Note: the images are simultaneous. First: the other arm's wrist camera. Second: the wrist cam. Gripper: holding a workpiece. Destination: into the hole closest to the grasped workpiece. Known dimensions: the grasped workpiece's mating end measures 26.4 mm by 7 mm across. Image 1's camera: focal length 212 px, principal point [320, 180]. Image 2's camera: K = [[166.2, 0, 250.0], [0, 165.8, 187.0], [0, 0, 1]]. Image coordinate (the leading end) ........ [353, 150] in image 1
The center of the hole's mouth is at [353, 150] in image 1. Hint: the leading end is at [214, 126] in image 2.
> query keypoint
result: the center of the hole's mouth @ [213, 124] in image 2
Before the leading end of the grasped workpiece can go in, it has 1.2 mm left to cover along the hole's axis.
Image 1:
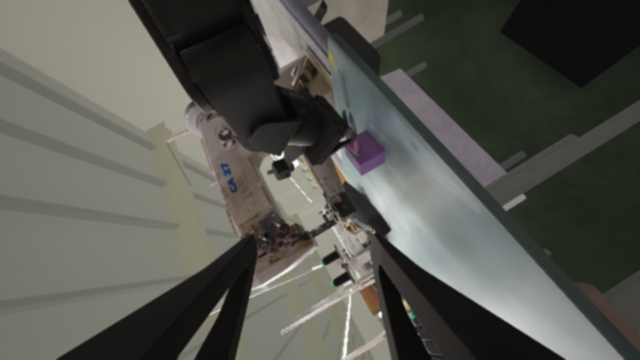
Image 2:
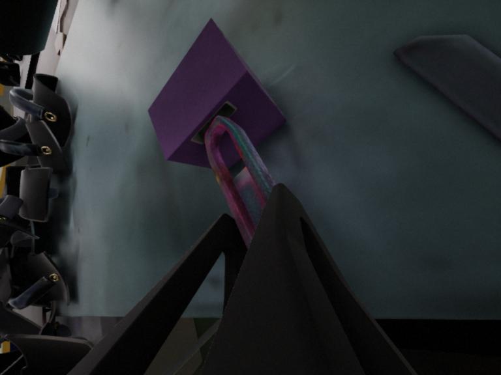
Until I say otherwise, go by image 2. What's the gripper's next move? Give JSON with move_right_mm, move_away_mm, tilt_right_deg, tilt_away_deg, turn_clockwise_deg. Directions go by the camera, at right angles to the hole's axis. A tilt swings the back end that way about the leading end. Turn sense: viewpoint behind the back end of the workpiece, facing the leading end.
{"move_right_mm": -0.4, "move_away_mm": -0.3, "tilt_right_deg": 0, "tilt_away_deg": 0, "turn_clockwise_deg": 14}

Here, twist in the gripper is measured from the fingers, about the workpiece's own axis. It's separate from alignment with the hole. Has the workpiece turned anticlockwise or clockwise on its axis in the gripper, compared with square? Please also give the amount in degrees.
Anticlockwise, 10.7°
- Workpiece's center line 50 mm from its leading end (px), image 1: [350, 134]
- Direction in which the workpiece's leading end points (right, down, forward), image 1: [0.25, 0.46, 0.85]
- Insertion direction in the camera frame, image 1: [0.24, 0.46, 0.85]
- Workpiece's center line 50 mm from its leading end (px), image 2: [256, 206]
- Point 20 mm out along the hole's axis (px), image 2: [227, 153]
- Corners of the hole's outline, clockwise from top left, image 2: [225, 102], [235, 110], [203, 143], [191, 139]
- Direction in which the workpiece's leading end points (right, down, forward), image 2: [-0.44, -0.85, 0.30]
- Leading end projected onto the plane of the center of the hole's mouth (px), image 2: [214, 124]
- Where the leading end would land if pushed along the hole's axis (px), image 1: [353, 150]
